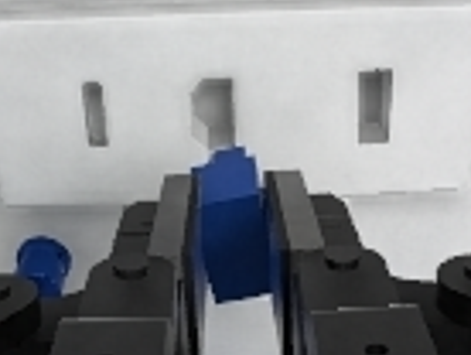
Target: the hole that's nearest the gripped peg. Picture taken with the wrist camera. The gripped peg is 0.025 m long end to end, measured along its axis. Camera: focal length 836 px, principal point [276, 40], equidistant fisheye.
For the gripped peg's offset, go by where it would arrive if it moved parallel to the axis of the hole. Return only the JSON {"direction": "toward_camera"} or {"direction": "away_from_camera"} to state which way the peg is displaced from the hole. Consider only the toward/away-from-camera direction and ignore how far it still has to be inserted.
{"direction": "away_from_camera"}
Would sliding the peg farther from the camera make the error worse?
Yes
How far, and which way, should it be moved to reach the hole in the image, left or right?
4.4 mm left
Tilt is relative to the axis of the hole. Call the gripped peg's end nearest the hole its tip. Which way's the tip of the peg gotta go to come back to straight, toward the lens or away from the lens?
Toward
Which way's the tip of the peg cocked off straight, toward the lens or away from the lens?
Away
